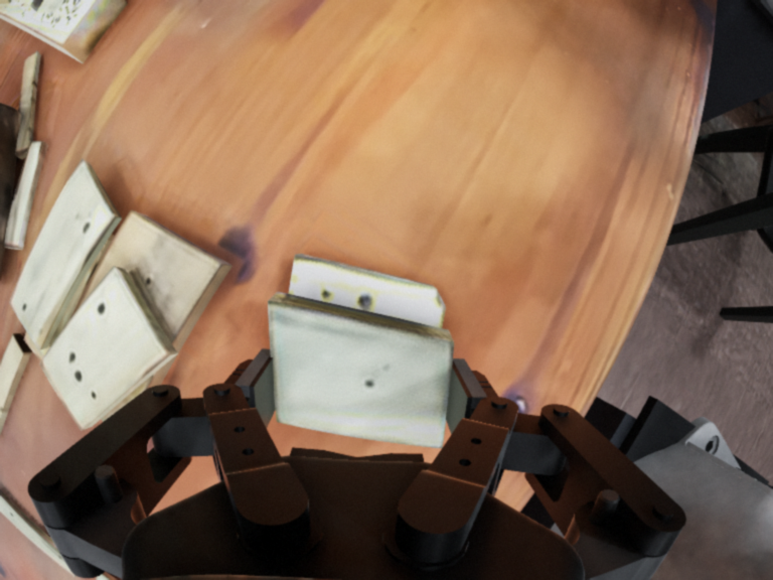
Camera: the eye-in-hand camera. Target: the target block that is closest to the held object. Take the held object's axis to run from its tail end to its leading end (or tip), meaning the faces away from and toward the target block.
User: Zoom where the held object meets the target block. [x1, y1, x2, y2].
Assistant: [240, 210, 540, 510]
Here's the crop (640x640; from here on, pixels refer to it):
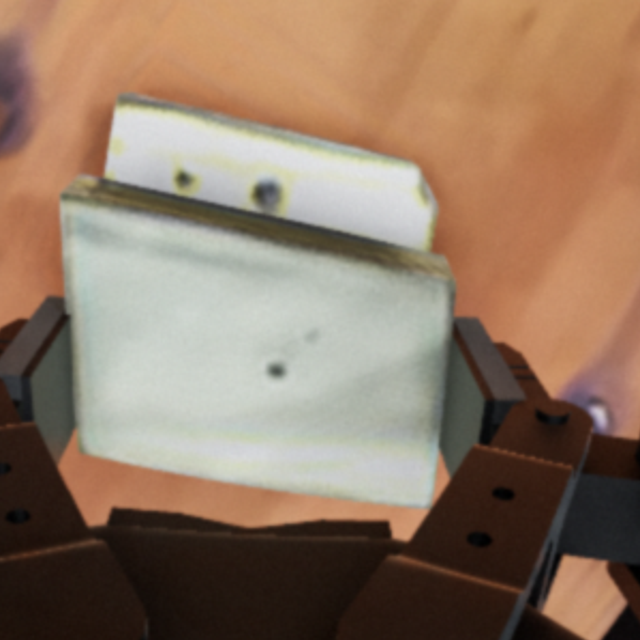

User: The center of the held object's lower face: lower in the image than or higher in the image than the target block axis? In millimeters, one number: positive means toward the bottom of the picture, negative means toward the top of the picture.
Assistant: 19.8

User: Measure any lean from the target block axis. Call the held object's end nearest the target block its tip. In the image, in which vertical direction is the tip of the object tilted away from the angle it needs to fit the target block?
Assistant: Up

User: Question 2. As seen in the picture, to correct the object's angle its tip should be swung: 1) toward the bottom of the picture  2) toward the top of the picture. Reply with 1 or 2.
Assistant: 1

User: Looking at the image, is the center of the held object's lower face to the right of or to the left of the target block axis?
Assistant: left

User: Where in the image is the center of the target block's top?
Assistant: (264, 226)

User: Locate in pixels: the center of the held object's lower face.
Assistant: (259, 336)

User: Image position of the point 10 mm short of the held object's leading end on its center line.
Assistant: (258, 355)

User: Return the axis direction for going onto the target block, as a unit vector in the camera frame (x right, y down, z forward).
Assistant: [-0.03, -0.03, 1.00]

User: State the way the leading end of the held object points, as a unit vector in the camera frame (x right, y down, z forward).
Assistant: [-0.04, -0.15, 0.99]

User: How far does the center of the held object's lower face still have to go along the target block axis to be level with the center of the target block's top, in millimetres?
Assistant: Unclear when looking along the axis: roughly 3 to 20 mm. A side view would settle it.

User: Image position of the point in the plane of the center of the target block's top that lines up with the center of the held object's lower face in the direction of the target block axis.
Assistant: (260, 327)
